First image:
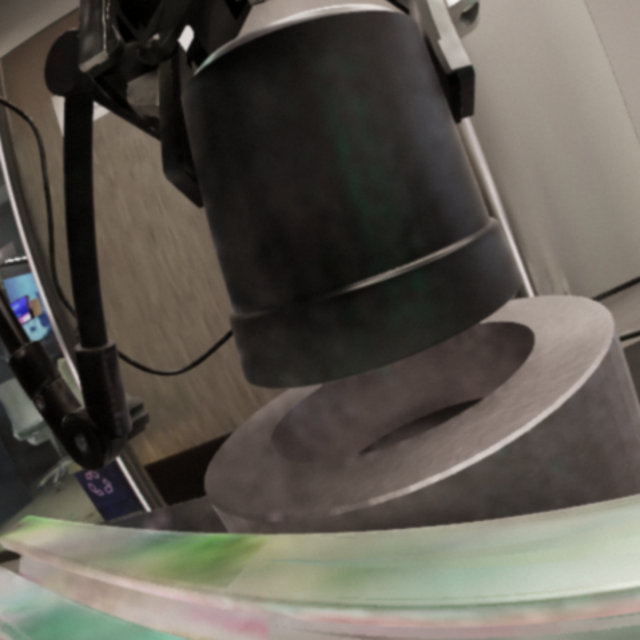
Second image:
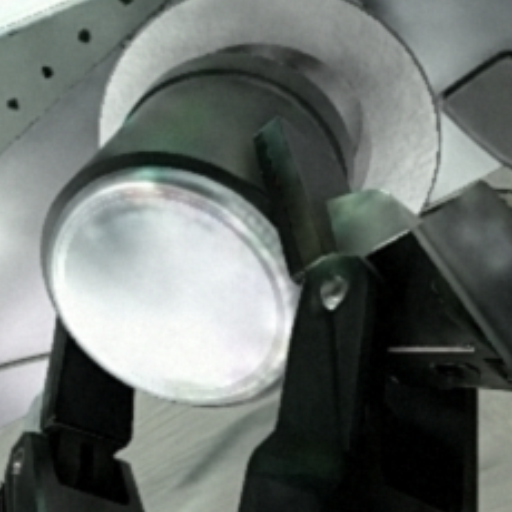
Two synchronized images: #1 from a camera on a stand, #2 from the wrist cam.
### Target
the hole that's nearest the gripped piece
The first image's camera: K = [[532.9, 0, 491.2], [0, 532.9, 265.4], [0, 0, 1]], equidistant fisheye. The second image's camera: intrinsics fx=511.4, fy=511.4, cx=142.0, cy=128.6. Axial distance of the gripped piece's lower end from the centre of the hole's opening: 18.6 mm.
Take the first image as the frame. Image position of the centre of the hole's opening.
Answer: [398, 382]

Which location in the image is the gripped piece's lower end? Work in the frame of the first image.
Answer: [381, 321]

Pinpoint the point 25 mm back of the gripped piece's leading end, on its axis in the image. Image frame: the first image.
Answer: [348, 228]

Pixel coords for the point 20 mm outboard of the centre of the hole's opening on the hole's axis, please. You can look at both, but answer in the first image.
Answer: [369, 316]

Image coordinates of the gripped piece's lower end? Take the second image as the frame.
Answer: [231, 165]

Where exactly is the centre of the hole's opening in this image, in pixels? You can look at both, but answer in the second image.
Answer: [254, 151]

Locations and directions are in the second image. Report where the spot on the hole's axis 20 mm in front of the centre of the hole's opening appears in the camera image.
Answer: [249, 173]

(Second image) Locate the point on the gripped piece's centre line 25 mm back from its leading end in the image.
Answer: [215, 198]

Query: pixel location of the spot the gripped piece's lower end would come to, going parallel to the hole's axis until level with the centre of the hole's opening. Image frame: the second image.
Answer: [237, 145]

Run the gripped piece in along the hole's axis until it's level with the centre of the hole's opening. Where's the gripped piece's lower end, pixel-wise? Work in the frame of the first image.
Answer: [409, 384]

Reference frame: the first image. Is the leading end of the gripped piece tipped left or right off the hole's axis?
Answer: Left

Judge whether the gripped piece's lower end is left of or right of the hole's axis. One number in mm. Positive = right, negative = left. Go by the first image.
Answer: +2

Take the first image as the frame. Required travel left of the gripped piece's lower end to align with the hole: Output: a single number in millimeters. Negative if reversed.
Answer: +2

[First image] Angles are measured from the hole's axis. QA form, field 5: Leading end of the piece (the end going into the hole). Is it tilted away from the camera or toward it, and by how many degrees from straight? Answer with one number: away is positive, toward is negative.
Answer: 3.0°

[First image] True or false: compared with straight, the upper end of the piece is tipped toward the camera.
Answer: True

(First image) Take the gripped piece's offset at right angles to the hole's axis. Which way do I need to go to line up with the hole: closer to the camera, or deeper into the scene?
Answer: Deeper into the scene.

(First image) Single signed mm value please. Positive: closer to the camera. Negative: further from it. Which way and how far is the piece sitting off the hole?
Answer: 6

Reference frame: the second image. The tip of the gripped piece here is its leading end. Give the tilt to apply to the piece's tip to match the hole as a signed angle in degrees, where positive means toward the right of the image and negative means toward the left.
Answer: -3.9°

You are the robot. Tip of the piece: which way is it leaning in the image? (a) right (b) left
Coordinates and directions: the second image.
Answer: a
